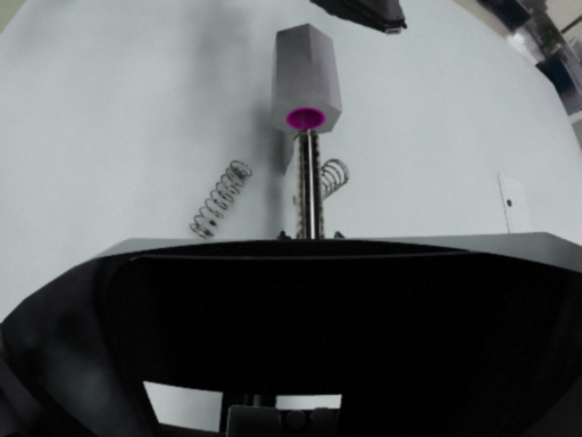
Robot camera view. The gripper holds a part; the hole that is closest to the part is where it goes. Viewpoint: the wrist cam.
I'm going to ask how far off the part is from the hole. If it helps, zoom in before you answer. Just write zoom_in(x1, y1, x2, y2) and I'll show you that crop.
zoom_in(250, 90, 390, 230)
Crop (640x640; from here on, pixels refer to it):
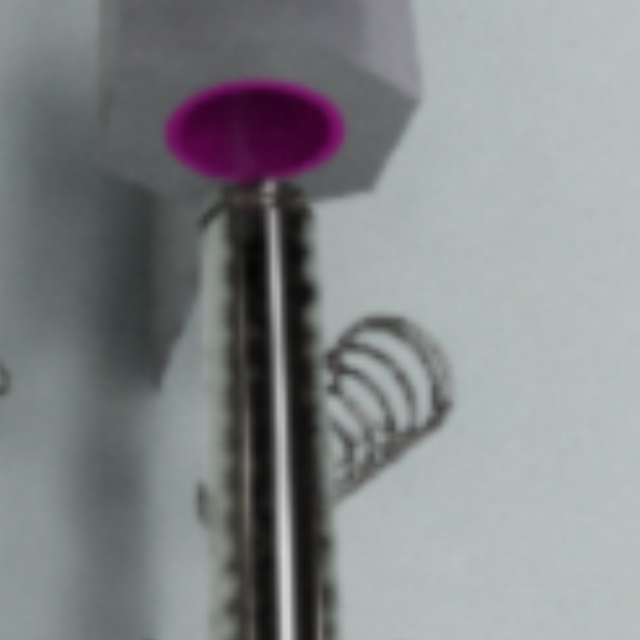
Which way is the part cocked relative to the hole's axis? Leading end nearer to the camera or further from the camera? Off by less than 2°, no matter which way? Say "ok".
further
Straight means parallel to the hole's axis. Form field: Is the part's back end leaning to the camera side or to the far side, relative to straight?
The back end leans 5° to the camera side.
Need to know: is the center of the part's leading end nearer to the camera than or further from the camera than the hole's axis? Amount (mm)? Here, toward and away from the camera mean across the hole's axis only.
further, 3.8 mm
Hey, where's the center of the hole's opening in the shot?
(255, 133)
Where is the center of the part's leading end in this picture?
(258, 209)
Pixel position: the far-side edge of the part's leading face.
(259, 242)
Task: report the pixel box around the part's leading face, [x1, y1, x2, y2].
[201, 174, 315, 242]
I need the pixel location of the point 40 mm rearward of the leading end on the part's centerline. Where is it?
(272, 564)
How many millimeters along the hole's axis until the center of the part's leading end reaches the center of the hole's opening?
7.2 mm
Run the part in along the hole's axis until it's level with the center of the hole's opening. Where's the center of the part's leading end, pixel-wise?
(255, 153)
